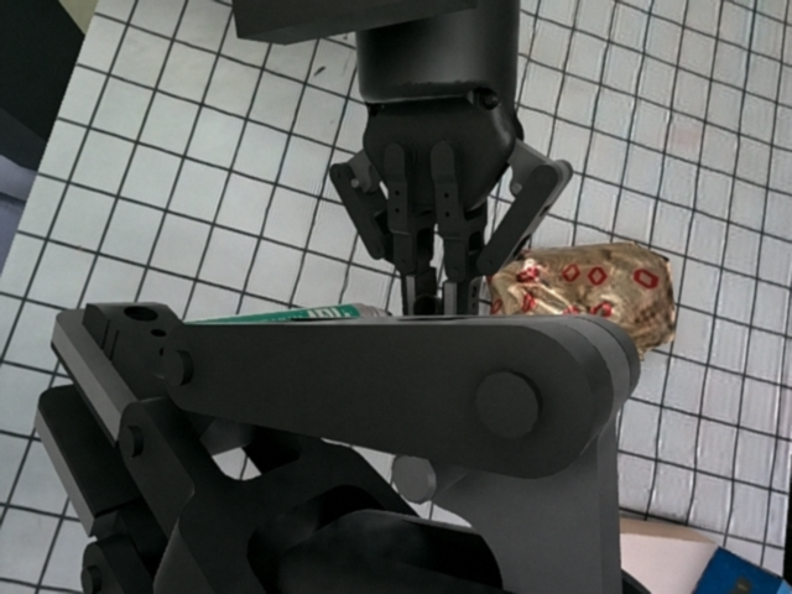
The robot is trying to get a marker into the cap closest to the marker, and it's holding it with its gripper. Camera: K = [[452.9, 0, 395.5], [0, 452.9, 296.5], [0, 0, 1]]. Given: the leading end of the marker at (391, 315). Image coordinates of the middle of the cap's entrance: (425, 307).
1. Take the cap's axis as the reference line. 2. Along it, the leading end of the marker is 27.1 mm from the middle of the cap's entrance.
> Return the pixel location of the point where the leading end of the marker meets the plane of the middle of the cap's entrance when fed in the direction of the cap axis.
(418, 319)

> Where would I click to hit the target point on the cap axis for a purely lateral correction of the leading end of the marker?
(398, 302)

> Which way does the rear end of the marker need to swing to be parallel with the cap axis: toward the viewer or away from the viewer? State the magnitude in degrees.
Hard to tell from this view: somewhere between 28.0° toward and 21.0° away. I'd look again from closer, or from another side.

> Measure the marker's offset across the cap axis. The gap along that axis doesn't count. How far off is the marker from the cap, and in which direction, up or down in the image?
6.9 mm down

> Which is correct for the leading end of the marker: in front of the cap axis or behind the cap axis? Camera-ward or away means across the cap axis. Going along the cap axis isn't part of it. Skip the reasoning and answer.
Behind

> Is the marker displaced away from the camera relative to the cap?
Yes

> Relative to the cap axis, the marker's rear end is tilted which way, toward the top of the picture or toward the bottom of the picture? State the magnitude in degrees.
Unclear from this view: probably between 11.0° up and 38.0° down. I'd look again from closer, or from another side.
